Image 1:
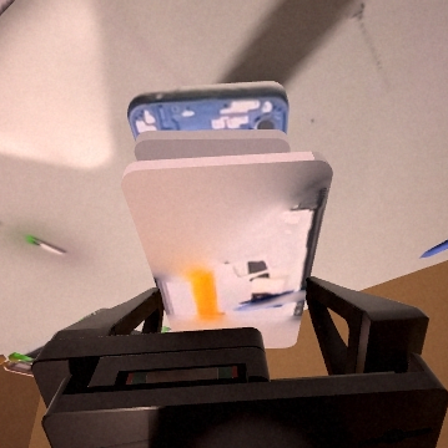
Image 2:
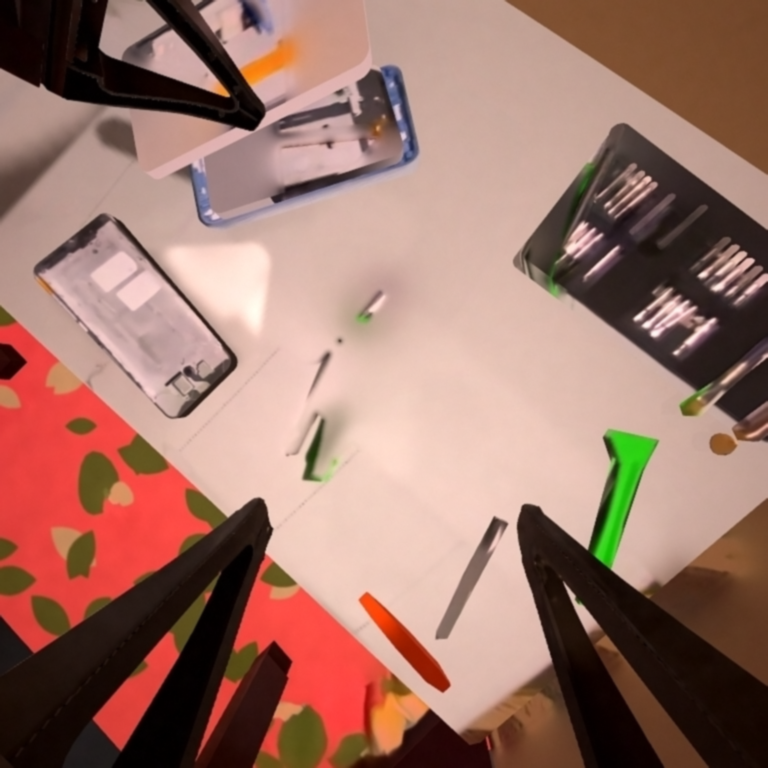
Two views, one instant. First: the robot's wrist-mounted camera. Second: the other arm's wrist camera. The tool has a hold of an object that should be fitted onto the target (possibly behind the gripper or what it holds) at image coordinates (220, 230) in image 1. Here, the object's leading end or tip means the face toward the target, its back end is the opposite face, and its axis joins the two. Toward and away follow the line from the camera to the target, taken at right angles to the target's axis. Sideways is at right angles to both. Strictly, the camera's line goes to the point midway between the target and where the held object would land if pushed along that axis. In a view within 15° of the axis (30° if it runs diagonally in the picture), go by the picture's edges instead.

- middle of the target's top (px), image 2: (295, 139)
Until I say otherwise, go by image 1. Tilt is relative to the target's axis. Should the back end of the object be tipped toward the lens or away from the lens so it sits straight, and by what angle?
Away from the lens, 8°
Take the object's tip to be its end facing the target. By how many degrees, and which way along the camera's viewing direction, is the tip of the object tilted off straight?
8° away from the camera
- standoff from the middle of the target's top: 41.7 mm
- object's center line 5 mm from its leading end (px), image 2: (236, 55)
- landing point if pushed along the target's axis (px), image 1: (228, 217)
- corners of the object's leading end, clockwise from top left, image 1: (118, 162), (332, 147), (293, 339), (179, 346)
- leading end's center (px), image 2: (243, 66)
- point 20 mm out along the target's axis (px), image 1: (222, 257)
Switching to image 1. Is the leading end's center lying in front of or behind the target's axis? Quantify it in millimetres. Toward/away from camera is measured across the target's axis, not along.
12.6 mm in front
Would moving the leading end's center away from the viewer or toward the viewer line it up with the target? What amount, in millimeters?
12.6 mm away
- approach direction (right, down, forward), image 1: [-0.05, -0.83, 0.56]
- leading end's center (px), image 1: (232, 277)
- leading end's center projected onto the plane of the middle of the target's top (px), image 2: (278, 137)
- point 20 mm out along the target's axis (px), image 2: (283, 109)
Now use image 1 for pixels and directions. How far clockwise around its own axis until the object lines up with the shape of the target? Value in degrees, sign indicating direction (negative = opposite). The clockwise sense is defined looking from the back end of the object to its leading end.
0
